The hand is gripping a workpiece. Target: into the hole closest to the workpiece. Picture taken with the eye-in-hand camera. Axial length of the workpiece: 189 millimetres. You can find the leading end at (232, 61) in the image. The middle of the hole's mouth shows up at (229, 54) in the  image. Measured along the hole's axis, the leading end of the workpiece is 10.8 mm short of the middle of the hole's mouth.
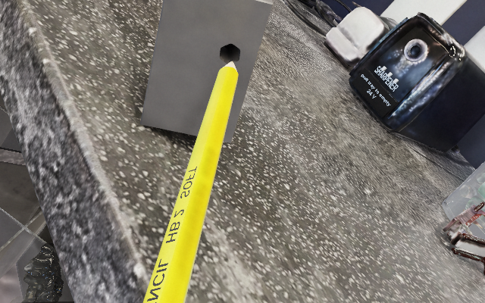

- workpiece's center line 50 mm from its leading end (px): (214, 124)
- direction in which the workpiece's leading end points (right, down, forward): [0.08, -0.51, 0.86]
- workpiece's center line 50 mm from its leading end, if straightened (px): (236, 129)
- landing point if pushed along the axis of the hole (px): (231, 50)
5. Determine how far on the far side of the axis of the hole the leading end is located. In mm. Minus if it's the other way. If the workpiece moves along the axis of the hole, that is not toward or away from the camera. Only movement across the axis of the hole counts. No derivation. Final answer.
-1.6
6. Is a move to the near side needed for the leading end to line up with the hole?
no
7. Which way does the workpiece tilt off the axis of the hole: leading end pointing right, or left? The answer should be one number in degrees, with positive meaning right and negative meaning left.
7.2
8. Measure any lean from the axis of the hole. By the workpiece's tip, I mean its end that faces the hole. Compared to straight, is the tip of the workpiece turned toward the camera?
No
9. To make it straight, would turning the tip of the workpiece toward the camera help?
Yes
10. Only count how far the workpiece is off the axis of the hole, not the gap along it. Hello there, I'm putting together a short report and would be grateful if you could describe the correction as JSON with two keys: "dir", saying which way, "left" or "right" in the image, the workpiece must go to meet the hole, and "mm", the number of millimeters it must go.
{"dir": "left", "mm": 0.8}
